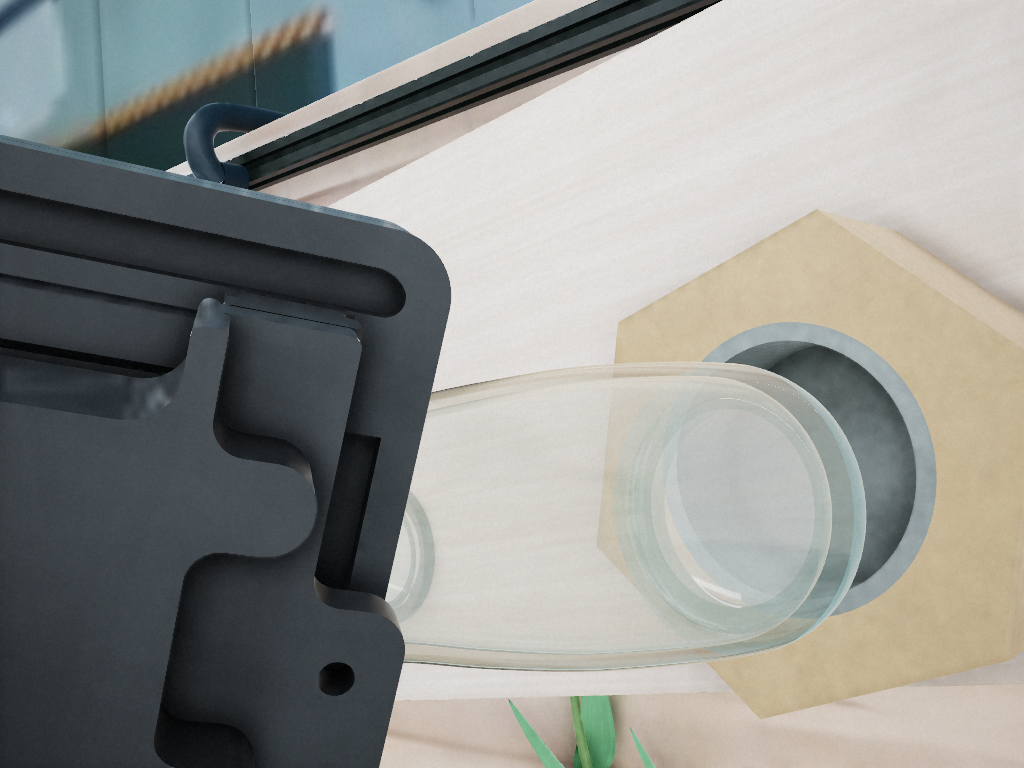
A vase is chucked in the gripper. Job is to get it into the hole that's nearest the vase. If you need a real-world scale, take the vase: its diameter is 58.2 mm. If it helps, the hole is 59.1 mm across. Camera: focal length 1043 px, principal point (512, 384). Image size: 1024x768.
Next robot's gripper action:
Swing the vase's tail end 4° down in the image and 6° closer to the camera, pivoting on its leading end. Move the vase 6.3 mm up in the image and 3.1 mm farther from the camera. Then slide it straight in.

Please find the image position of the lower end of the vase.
(745, 506)

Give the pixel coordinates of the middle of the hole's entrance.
(786, 469)

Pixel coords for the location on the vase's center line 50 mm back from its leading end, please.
(577, 517)

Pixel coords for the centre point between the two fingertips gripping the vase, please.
(248, 489)

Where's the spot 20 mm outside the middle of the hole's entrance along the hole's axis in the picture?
(743, 476)

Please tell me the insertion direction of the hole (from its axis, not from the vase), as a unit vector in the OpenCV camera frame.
[0.66, -0.01, 0.75]

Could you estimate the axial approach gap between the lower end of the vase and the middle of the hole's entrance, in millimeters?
27.5 mm

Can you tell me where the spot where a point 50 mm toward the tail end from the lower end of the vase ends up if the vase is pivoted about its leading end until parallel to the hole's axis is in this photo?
(601, 534)

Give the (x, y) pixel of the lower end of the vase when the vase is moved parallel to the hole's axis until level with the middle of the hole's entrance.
(804, 495)
